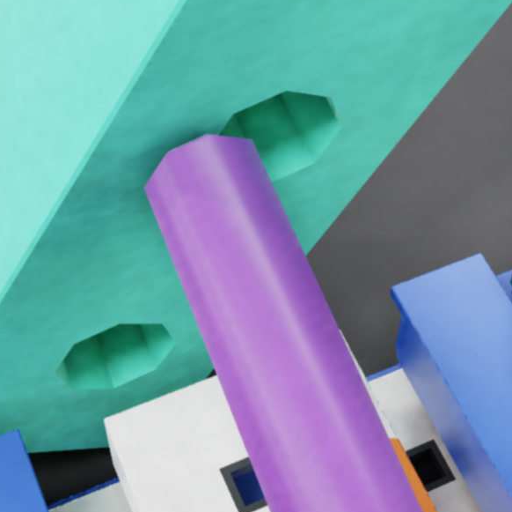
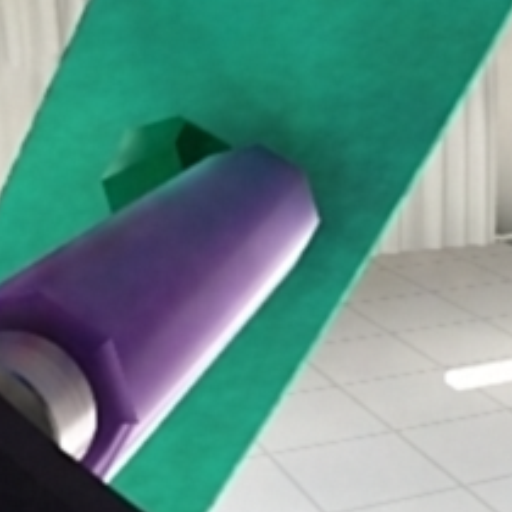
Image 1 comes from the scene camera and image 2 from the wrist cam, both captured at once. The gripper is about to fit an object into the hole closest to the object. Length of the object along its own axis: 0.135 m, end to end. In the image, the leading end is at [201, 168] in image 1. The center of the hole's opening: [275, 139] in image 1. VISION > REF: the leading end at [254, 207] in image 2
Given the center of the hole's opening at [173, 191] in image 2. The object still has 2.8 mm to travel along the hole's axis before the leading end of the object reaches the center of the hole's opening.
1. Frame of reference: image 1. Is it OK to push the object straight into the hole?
No. Shift the object 13 mm right and 5 mm to the far side. Then push it straight in.
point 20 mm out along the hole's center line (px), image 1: [320, 236]
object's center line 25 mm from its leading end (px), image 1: [256, 297]
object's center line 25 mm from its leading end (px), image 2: [204, 251]
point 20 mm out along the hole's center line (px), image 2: [126, 221]
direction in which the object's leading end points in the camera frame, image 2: [0.38, -0.29, 0.88]
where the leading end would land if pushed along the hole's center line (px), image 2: [259, 203]
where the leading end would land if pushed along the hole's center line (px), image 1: [196, 155]
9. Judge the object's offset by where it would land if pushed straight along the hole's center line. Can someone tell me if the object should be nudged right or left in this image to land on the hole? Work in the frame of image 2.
It should be nudged left.
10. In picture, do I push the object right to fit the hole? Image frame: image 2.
No
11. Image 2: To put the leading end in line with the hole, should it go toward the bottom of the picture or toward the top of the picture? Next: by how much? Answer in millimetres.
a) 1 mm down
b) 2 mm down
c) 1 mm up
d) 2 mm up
c
